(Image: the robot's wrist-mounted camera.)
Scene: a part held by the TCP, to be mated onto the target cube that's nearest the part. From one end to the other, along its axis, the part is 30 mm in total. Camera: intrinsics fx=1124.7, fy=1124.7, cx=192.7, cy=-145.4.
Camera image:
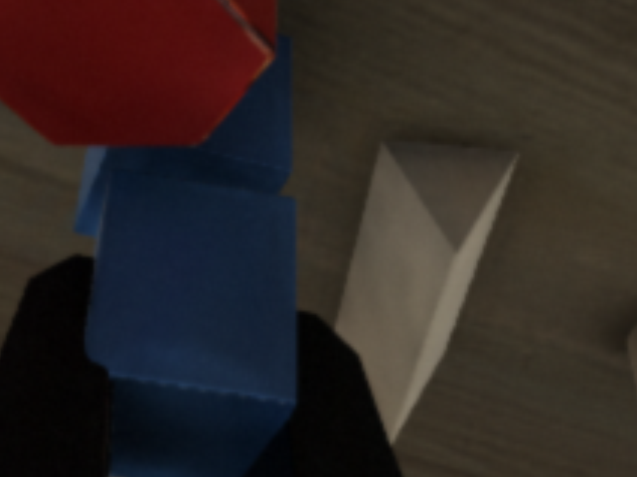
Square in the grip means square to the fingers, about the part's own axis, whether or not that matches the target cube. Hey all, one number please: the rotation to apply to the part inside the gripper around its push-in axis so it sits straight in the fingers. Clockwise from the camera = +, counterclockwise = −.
7°
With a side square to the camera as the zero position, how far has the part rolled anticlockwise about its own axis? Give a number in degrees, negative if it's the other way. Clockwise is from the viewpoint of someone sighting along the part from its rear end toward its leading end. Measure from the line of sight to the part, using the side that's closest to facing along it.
-7
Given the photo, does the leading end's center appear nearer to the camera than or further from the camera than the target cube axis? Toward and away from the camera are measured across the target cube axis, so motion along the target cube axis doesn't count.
nearer
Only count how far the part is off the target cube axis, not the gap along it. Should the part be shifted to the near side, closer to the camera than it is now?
No
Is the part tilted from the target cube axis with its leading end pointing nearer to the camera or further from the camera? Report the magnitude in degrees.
0°
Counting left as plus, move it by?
2 mm
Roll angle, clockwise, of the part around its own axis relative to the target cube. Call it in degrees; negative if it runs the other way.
-7
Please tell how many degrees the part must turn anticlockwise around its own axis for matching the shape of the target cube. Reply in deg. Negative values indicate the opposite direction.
-7
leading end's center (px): [188, 235]
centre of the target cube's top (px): [178, 203]
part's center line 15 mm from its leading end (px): [180, 330]
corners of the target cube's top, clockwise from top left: [113, 128], [293, 171], [235, 270], [71, 233]
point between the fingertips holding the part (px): [170, 343]
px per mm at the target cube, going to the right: 6.1
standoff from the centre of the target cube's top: 11 mm
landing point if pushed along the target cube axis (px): [193, 171]
